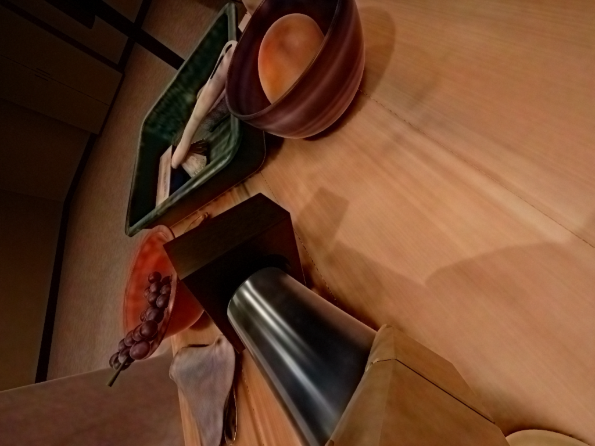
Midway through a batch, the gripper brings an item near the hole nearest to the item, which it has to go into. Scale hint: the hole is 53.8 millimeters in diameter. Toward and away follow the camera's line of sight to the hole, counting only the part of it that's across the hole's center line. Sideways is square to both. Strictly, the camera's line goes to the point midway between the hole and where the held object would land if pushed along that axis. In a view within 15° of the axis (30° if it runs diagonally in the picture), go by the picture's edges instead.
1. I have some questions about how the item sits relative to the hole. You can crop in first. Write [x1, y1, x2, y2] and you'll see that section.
[170, 200, 400, 430]
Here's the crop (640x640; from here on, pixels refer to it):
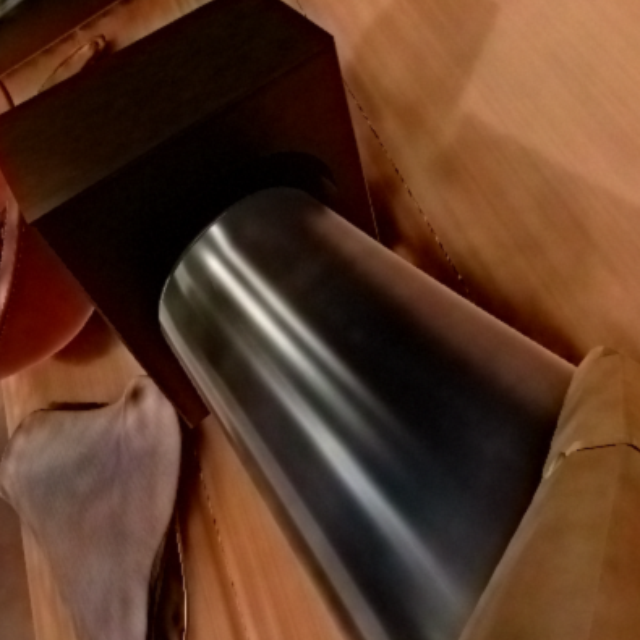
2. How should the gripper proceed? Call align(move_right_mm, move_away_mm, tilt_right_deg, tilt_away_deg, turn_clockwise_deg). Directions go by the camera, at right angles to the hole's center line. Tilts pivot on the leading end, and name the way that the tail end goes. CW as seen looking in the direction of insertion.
align(7.7, 6.9, -4, -6, 0)
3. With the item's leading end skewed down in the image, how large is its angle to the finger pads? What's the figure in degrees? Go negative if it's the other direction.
0
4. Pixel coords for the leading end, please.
(238, 261)
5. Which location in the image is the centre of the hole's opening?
(258, 236)
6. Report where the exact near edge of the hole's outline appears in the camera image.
(216, 183)
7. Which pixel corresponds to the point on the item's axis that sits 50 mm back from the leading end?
(379, 408)
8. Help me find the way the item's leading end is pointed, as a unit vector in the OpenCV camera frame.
[-0.69, -0.47, 0.55]
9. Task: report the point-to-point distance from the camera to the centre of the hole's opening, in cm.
18.9 cm
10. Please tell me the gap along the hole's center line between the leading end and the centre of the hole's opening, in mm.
7 mm
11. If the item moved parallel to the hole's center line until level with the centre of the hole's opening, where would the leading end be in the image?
(225, 244)
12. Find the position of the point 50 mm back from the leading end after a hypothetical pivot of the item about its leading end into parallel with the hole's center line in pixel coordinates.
(361, 415)
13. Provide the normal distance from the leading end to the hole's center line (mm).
10 mm
